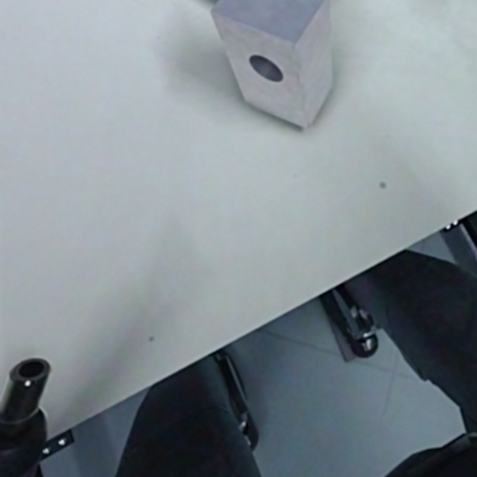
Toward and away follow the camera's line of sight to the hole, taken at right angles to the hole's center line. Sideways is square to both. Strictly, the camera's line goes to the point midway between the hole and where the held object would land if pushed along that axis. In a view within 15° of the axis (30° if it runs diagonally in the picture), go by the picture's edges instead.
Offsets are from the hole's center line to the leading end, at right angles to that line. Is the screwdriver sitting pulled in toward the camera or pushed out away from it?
Pulled in toward the camera, 6.4 mm.

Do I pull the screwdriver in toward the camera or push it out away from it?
Push it out away from the camera, 6.4 mm.

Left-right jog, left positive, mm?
-6.3 mm

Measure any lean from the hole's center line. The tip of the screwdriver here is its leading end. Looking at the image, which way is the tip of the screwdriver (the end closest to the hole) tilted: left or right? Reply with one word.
left

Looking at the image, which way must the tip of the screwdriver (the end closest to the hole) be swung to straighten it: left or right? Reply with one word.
right

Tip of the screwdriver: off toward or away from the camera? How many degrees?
Toward, 31.9°

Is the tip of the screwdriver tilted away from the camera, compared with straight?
No

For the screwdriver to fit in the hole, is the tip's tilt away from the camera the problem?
No
